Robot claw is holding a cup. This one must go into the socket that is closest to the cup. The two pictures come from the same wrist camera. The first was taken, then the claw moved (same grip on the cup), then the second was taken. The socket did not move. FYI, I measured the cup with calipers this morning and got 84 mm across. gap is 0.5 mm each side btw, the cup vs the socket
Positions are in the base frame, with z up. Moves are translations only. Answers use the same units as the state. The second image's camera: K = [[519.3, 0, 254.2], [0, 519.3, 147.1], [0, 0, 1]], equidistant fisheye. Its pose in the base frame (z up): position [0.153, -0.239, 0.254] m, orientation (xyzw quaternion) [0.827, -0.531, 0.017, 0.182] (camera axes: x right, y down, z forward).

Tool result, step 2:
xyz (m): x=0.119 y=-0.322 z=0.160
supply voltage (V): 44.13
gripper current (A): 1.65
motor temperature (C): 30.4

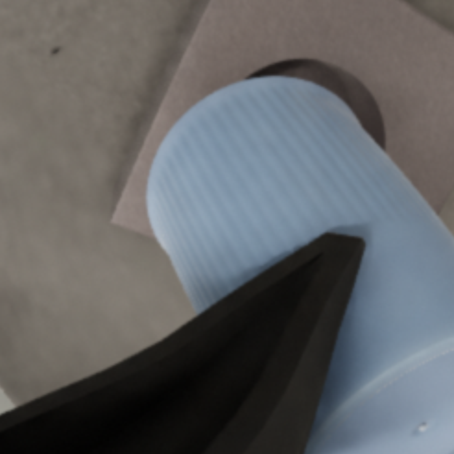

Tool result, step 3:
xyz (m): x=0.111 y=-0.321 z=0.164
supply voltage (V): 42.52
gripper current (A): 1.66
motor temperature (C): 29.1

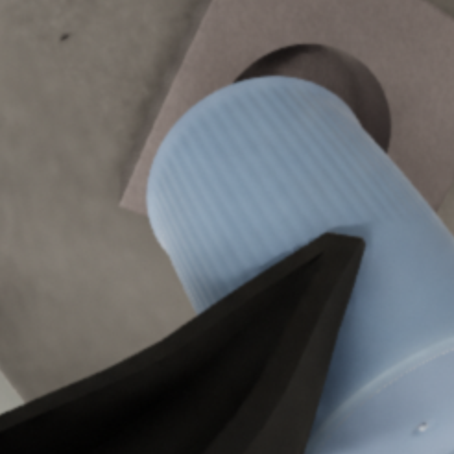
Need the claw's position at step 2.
x=0.119 y=-0.322 z=0.160
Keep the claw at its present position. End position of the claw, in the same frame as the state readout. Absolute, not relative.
x=0.111 y=-0.321 z=0.164
